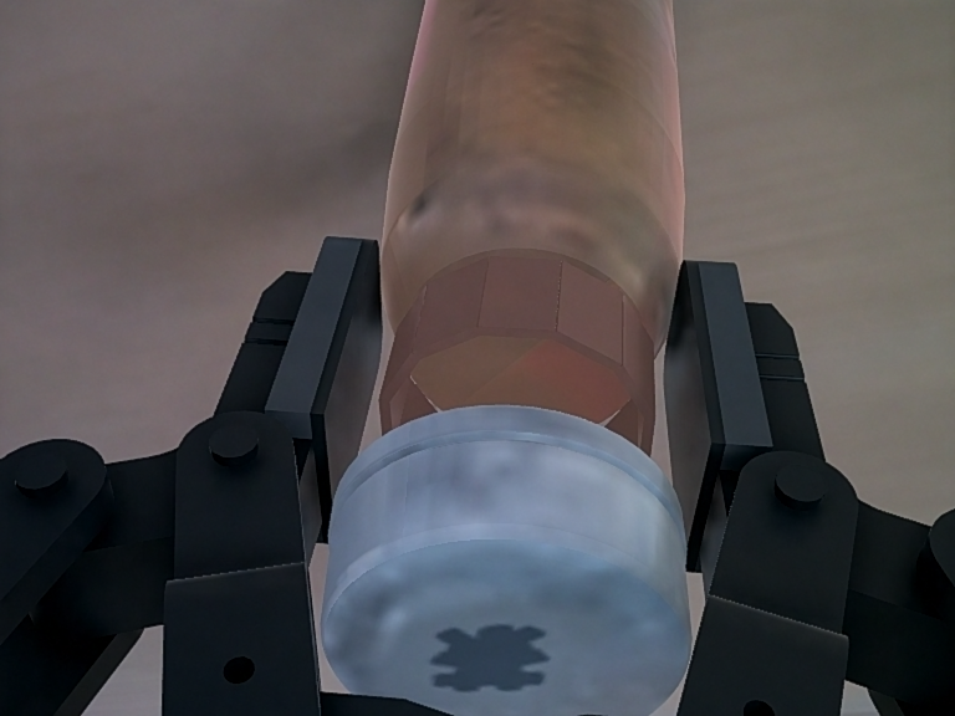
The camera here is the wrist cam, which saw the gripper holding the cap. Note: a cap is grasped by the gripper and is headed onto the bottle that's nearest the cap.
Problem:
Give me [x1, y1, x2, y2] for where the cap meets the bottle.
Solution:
[220, 196, 740, 716]
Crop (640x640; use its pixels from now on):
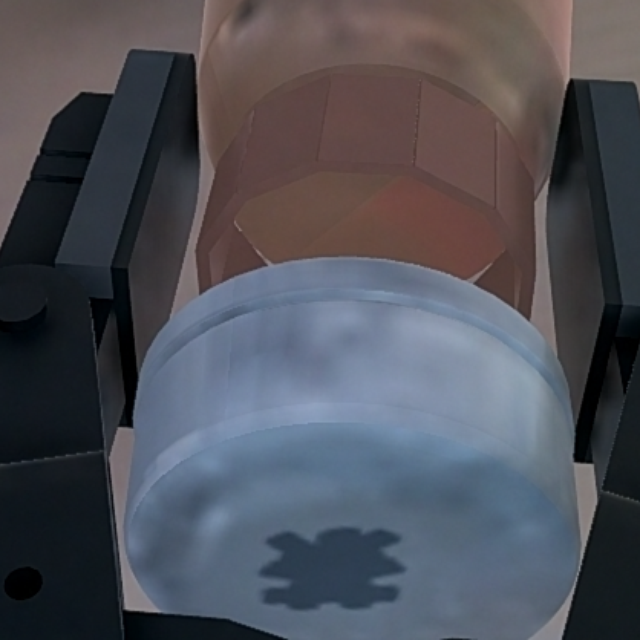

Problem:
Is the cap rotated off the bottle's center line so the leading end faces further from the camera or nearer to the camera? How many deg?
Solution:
0°

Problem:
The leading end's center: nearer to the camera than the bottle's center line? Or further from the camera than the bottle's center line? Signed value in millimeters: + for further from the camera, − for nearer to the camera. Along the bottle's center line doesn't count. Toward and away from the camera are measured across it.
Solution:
2.2

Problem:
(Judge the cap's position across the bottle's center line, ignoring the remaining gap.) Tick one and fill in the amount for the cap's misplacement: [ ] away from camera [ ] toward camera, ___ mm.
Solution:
Away from camera, 2.2 mm

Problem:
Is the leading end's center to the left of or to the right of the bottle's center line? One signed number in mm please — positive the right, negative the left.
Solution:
0.4

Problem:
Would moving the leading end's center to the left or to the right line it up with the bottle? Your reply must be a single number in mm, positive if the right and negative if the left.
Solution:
-0.4

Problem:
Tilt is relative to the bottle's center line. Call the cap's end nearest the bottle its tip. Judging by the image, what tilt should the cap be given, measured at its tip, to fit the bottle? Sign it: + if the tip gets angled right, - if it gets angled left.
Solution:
3°

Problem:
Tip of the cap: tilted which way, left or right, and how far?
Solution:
3° to the left
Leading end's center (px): (352, 411)
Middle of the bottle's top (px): (363, 293)
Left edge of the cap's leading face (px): (138, 392)
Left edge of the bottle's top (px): (192, 271)
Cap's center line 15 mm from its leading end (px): (346, 545)
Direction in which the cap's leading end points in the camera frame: [0.06, -0.65, 0.76]
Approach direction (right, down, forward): [0.12, -0.64, 0.76]
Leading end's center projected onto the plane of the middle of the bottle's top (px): (365, 309)
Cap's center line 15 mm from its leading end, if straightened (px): (335, 544)
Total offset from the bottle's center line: 2.3 mm
